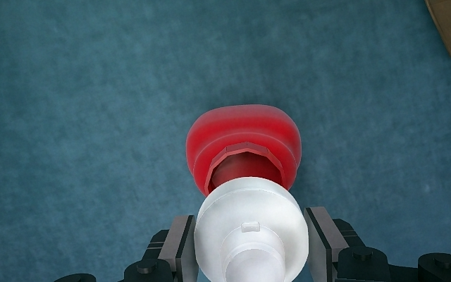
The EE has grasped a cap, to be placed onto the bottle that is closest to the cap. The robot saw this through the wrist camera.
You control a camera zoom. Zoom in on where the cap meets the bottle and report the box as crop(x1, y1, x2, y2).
crop(140, 52, 370, 282)
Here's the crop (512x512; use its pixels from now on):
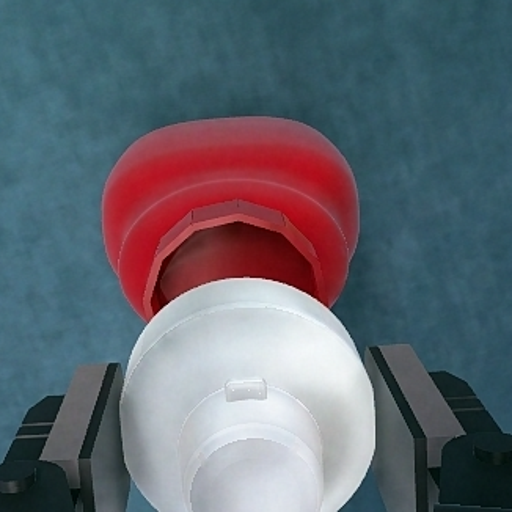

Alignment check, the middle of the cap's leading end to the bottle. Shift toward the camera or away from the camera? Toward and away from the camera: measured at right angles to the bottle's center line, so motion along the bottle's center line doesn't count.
Toward

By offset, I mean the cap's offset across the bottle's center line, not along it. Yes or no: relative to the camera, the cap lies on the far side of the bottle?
Yes

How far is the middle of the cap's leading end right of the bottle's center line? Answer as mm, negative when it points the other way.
0

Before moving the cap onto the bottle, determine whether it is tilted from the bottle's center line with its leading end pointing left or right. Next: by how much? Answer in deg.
Left, 0.5°

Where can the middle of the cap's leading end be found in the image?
[244, 390]

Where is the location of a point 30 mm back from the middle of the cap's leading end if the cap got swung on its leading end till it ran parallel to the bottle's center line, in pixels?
[250, 476]

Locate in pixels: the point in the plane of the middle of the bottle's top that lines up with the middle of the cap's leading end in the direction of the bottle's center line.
[241, 351]

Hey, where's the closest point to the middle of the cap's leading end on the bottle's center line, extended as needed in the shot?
[238, 338]
